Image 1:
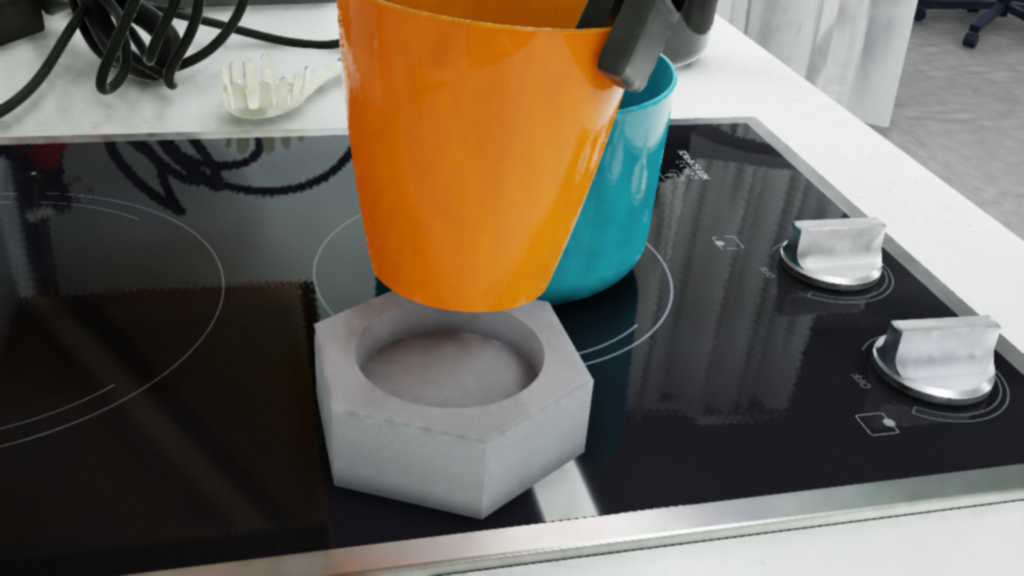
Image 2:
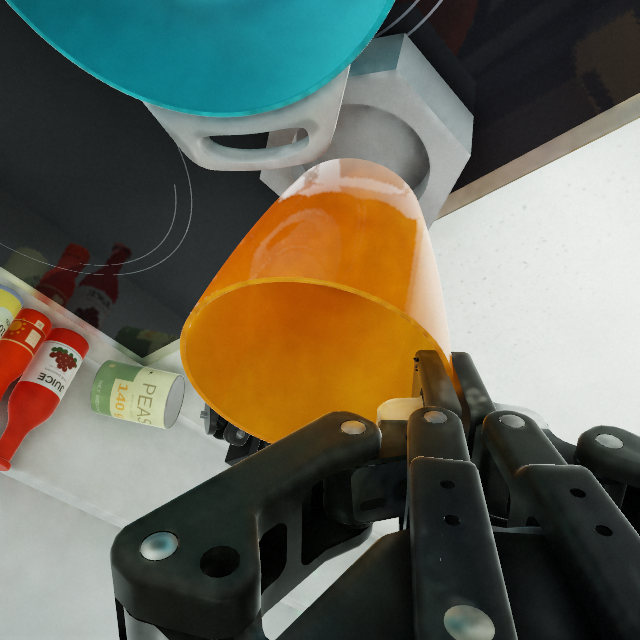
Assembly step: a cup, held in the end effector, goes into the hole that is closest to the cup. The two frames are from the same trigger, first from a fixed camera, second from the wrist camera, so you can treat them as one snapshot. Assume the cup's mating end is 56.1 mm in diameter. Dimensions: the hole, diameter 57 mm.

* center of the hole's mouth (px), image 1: [450, 349]
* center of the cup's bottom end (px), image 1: [460, 271]
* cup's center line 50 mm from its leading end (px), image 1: [479, 101]
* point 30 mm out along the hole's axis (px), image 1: [454, 263]
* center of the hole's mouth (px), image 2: [358, 168]
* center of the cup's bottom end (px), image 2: [353, 217]
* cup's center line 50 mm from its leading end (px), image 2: [329, 310]
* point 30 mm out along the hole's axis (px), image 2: [345, 217]
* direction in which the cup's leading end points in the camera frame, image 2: [0.19, -0.71, 0.68]
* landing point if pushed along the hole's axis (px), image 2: [365, 170]
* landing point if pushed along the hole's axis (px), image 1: [456, 353]

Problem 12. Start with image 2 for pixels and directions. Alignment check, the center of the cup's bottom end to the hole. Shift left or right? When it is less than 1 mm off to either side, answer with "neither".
left

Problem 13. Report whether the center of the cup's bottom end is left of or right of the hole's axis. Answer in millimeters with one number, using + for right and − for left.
3

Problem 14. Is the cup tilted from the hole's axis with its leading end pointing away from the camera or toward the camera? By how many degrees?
away, 5°
